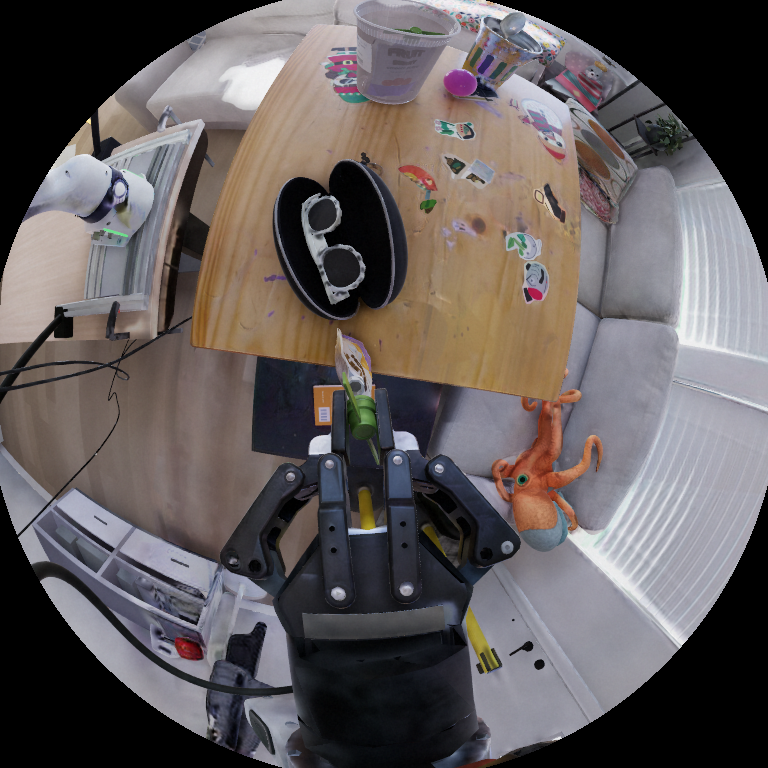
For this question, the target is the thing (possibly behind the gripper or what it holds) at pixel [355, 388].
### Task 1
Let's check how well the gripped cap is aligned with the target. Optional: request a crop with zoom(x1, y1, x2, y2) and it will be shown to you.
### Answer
zoom(310, 360, 410, 460)
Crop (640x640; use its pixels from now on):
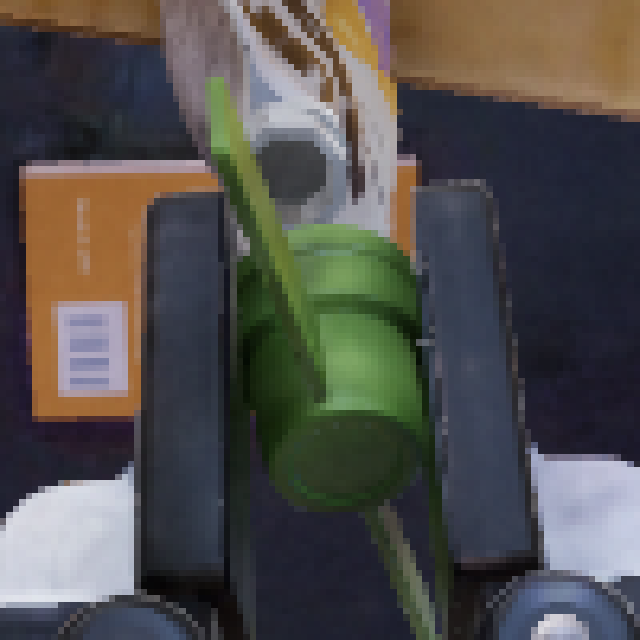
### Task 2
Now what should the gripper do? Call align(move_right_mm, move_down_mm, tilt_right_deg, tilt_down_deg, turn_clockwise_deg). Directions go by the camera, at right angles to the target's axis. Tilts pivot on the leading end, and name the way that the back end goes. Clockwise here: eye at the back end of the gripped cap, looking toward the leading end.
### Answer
align(-1.3, -4.6, -2, -25, 0)
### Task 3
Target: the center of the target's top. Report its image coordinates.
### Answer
[289, 182]
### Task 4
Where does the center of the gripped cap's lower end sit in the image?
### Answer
[320, 299]
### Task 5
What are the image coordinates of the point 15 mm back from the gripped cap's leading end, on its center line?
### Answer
[341, 421]
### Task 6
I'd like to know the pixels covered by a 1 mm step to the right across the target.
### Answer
9.7
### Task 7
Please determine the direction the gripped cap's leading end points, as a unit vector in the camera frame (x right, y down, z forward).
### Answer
[-0.18, -0.61, 0.77]
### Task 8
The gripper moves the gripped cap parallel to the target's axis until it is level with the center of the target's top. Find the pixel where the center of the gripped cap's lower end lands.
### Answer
[302, 225]
